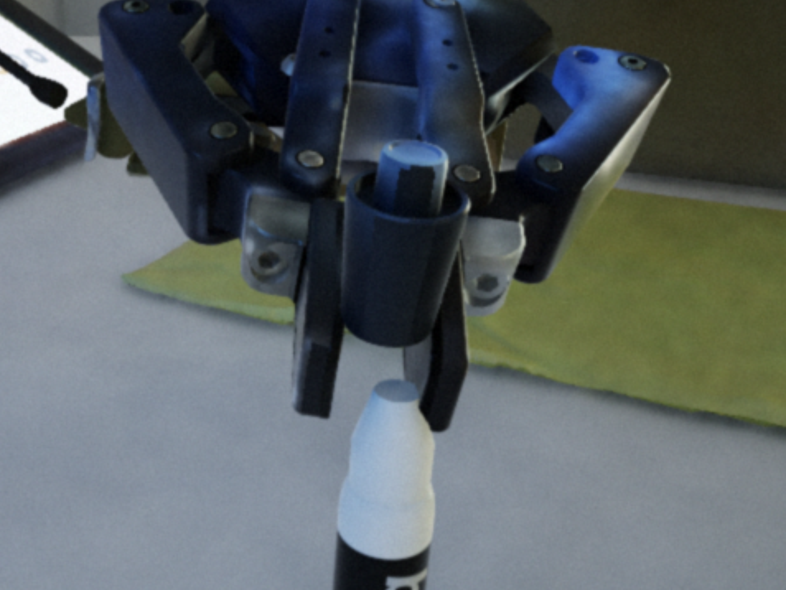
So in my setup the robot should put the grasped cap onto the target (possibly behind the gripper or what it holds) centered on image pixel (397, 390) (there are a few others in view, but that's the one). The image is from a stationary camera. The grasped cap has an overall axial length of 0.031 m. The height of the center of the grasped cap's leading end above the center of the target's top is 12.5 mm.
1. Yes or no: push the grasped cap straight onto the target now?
No. Swing the grasped cap's upper end 4° left and 8° farther from the camera, pivoting on its lower end. Move the grasped cap 3 mm right. Then push it straight on.

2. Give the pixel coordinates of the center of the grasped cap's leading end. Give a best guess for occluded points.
(386, 321)

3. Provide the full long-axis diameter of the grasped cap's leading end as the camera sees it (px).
94 px

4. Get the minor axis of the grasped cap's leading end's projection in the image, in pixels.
50 px

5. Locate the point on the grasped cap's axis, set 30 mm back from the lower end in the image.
(414, 154)

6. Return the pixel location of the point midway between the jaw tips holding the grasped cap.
(377, 397)

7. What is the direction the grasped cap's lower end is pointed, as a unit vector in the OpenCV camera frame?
[-0.08, 0.85, 0.51]

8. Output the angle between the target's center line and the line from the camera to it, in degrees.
61°

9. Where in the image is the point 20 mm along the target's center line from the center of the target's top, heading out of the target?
(407, 282)

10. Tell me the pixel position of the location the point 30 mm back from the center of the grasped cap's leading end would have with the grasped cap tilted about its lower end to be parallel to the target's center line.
(401, 144)

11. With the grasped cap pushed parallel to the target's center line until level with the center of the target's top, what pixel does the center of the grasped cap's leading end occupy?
(380, 387)

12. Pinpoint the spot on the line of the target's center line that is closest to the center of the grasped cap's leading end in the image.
(403, 324)
